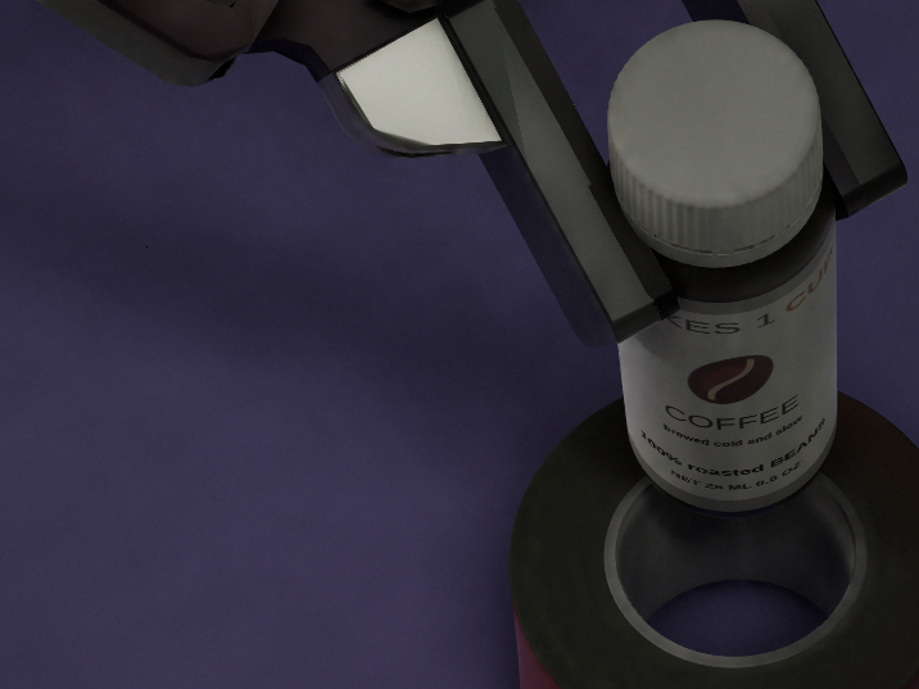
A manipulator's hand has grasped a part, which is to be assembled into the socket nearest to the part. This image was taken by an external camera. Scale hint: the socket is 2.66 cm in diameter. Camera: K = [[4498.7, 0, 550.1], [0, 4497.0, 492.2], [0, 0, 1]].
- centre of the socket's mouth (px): (735, 554)
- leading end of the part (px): (732, 427)
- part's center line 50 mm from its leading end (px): (720, 235)
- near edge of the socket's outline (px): (737, 655)
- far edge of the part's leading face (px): (730, 334)
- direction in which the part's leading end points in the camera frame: [0.06, 0.39, 0.92]
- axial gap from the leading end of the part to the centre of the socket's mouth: 4.2 mm
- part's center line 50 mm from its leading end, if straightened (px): (727, 157)
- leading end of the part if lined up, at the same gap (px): (735, 533)
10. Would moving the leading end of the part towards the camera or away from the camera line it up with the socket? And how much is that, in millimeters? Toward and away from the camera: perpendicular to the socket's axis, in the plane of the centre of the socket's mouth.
towards, 14.4 mm
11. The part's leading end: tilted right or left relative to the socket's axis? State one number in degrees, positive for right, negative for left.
1.0
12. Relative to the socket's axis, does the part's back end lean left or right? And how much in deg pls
left, 1.0°
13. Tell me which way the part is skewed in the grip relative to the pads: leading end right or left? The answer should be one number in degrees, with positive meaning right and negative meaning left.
0.1
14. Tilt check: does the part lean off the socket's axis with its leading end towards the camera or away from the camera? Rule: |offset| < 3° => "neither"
away
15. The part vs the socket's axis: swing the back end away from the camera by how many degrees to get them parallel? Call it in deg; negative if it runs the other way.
11.1
